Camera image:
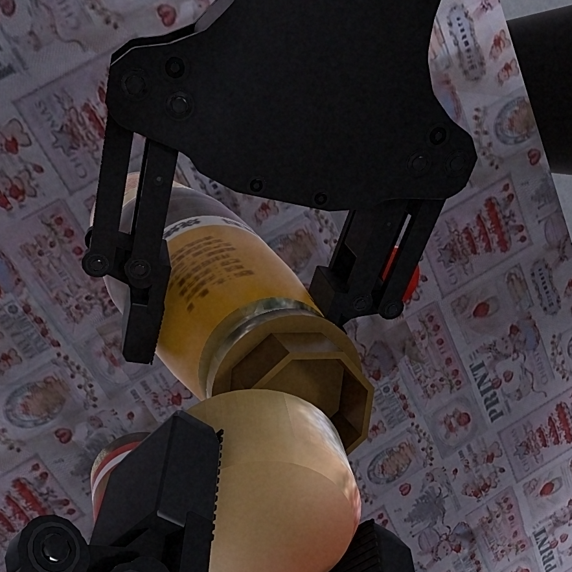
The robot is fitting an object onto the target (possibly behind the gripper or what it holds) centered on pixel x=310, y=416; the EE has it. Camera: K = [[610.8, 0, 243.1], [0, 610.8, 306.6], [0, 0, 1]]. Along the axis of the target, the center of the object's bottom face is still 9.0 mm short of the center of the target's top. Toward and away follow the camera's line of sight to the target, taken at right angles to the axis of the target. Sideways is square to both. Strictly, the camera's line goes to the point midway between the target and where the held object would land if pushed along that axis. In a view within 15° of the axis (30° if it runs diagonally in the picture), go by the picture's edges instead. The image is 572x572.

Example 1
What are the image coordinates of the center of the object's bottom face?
[249, 465]

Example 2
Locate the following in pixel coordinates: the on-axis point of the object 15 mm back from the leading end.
[259, 531]

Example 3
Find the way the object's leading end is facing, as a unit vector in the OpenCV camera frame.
[-0.09, -0.46, 0.88]

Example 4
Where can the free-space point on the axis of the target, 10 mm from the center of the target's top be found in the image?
[329, 441]

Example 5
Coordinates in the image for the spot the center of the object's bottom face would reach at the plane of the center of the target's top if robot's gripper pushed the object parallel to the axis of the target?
[237, 441]

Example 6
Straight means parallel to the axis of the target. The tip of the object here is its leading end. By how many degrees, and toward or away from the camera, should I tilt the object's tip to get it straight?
5 degrees, away from the camera.

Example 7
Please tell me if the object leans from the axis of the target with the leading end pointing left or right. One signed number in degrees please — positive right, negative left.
13

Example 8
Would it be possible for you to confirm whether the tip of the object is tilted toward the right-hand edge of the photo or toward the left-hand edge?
It is tilted toward the right-hand edge.
